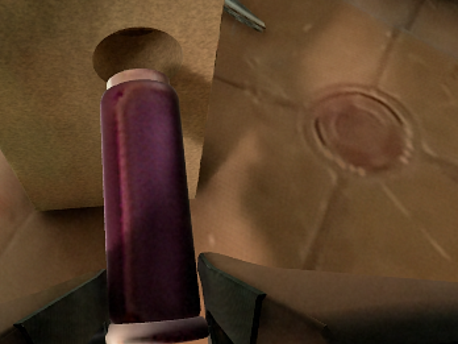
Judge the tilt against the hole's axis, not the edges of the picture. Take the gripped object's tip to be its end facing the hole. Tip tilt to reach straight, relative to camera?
14° away from the camera.

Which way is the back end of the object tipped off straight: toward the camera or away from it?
The back end is tipped away from the camera.
